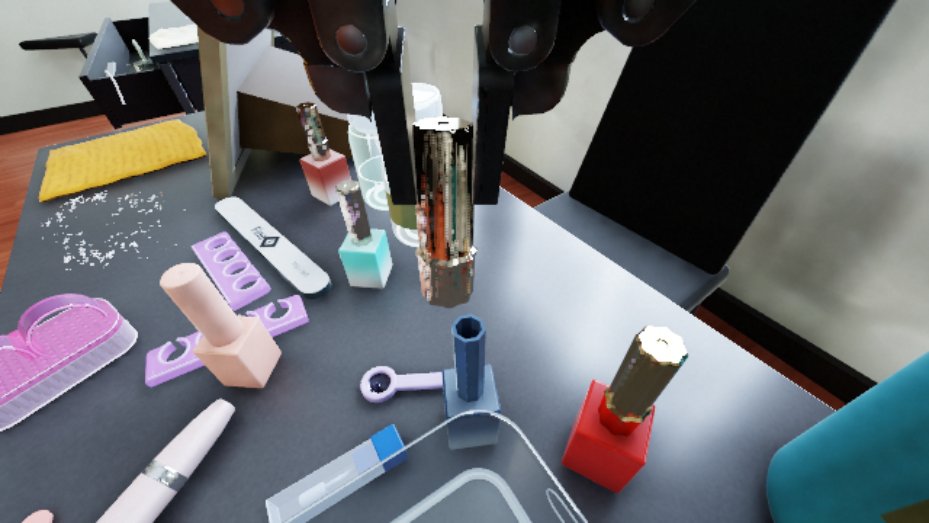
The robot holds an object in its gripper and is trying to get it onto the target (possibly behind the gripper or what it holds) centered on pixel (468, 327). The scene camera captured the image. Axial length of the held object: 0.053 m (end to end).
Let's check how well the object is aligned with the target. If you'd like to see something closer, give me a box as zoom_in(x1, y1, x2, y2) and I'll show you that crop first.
zoom_in(260, 80, 590, 410)
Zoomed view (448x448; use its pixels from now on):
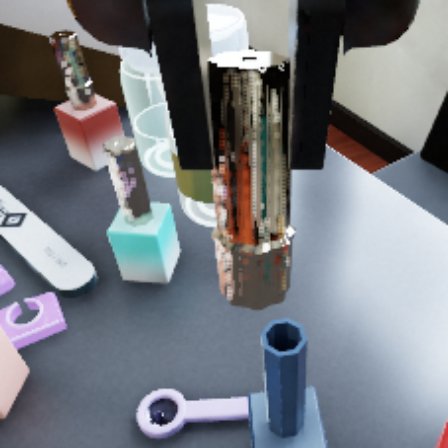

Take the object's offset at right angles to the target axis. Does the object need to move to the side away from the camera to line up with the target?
Yes

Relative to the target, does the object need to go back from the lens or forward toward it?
Back from the lens, 4.6 mm.

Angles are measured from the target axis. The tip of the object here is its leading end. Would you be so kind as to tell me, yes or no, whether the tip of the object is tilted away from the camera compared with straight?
No

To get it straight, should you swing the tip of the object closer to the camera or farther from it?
farther

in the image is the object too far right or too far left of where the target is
too far left

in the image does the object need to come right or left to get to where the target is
right

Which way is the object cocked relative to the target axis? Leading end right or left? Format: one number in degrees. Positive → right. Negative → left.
-2

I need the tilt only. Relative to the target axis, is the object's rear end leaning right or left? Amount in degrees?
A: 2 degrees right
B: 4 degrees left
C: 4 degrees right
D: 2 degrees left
A

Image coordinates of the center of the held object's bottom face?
(255, 287)

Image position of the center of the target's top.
(283, 336)

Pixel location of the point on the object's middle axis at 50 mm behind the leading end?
(249, 76)

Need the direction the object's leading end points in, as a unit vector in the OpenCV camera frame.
[0.00, 0.84, 0.54]

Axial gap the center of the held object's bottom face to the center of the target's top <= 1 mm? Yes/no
no

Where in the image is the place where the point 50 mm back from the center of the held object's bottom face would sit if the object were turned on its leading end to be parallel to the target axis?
(240, 96)

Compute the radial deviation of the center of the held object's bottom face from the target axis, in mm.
8.2 mm
